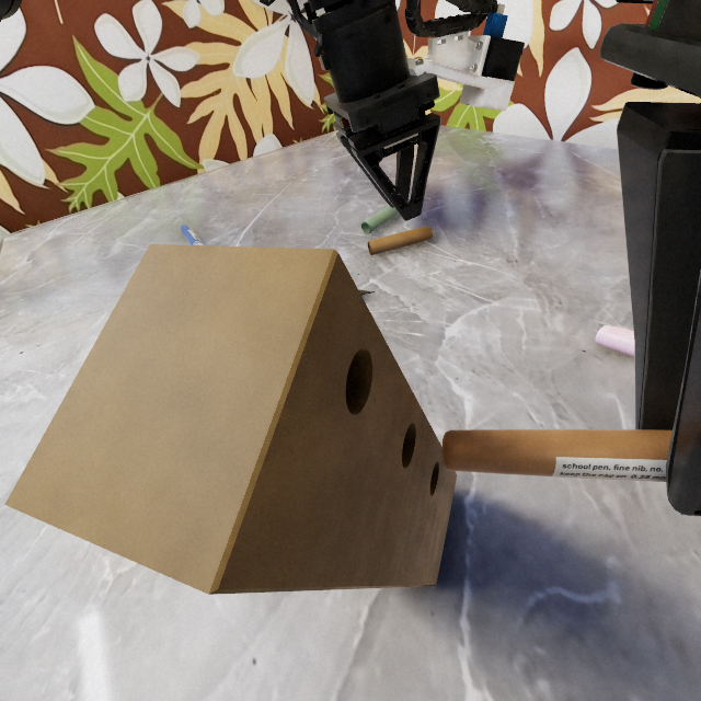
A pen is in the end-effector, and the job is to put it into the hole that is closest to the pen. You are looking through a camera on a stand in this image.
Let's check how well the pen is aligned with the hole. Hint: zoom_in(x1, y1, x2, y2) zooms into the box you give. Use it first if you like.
zoom_in(350, 330, 600, 580)
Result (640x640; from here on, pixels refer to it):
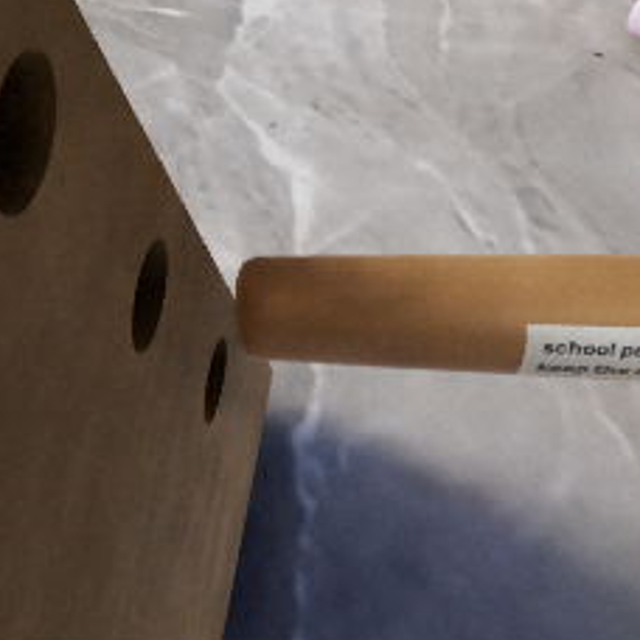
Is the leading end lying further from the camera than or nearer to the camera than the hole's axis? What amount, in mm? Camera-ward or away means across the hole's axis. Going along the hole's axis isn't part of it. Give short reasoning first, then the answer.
Leading end at [238, 307], hole at [150, 295]
Gap along the axis ≈ 8.7 mm
Pushed straight in, it lands at [150, 288]
Its miss has a component of 1.4 px nearer to the camera
Scale that way ≈ 2.58 px/mm
Offset = 1.4 / 2.58 = 0.5 mm
=> 0.5 mm nearer
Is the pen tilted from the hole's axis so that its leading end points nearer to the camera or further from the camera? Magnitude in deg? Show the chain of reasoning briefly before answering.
If it were straight, the pen would be seen about 80° from end-on
It's seen about 98° from end-on
Its rear end leans 98 - 80 = 18° further from the camera, so its leading end points nearer to the camera
=> 18° nearer
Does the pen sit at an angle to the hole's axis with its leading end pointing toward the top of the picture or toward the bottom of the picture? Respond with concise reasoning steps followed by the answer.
Leading end at [238, 307]
30 mm back along its center line: [566, 315]
If it were straight, that would be at [593, 381]
The difference has a component of 62.4 px toward the top of the picture
At about 11.46 px/mm, that's 62.4 / 11.46 = 5.4 mm
Its rear end leans asin(5.4 / 30) = 10° that way, so its leading end points toward the bottom of the picture
=> Down
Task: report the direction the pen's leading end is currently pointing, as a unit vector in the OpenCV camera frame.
[-1.00, -0.01, 0.08]
